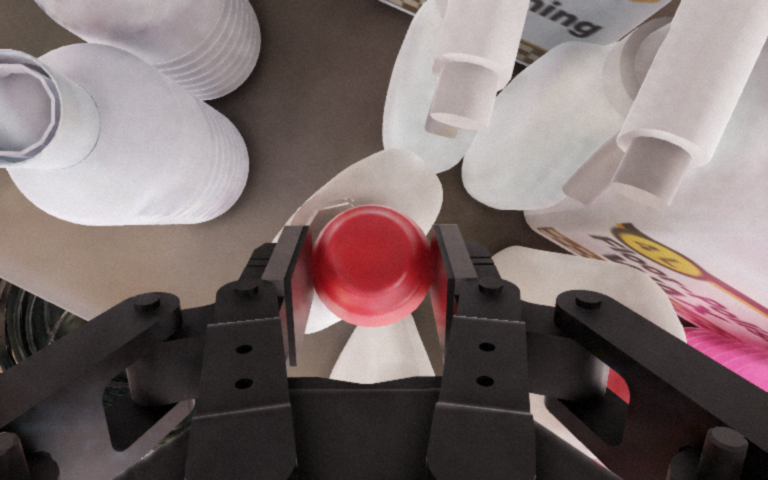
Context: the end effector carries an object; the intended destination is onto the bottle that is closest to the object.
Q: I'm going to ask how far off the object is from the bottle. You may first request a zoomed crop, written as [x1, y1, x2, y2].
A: [230, 100, 530, 400]
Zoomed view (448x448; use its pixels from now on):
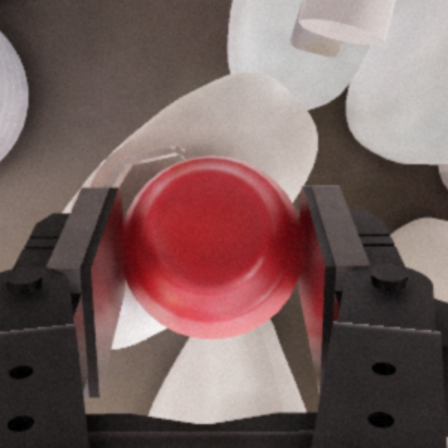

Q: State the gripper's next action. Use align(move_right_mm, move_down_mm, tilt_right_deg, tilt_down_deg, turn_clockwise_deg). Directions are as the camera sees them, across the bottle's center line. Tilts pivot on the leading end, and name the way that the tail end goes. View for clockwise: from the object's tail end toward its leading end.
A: align(-9.5, -5.5, 1, 10, 0)
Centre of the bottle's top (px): (164, 216)
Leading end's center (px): (212, 246)
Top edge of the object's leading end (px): (212, 156)
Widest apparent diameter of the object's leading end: 183 px
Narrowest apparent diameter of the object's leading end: 181 px
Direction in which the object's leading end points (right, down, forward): [0.00, 0.14, 0.99]

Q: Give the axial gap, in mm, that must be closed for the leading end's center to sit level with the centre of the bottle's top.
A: Can't tell exactly when looking along the axis: roughly 0 to 12 mm. A side view would settle it.
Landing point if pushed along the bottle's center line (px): (212, 244)
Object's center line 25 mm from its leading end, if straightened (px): (211, 258)
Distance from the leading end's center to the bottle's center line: 11.0 mm
